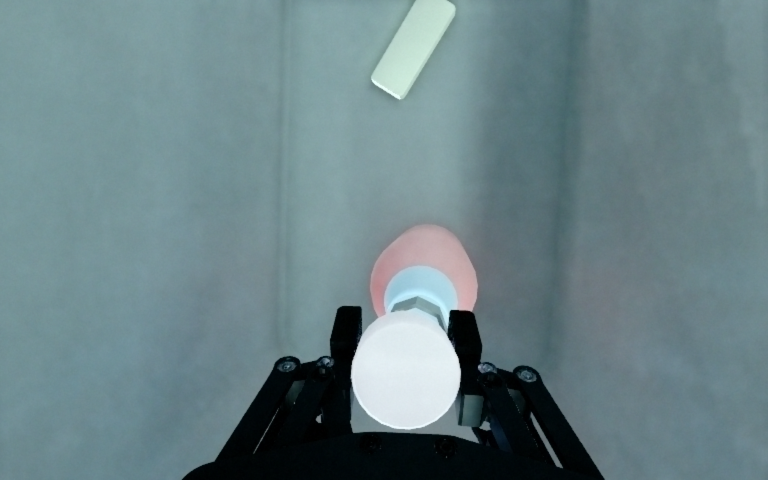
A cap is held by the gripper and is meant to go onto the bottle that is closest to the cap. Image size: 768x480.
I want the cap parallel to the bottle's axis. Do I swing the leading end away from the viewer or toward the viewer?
Toward
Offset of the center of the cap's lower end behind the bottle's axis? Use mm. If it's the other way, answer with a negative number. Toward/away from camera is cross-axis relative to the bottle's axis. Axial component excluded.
-0.2
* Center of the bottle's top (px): (414, 337)
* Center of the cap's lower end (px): (404, 359)
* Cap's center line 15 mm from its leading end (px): (405, 374)
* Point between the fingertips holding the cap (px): (404, 335)
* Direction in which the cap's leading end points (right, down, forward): [0.03, 0.01, 1.00]
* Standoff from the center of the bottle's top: 23.6 mm
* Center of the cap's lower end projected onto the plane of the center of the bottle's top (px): (409, 335)
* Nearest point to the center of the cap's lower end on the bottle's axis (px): (409, 360)
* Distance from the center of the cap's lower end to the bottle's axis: 1.7 mm
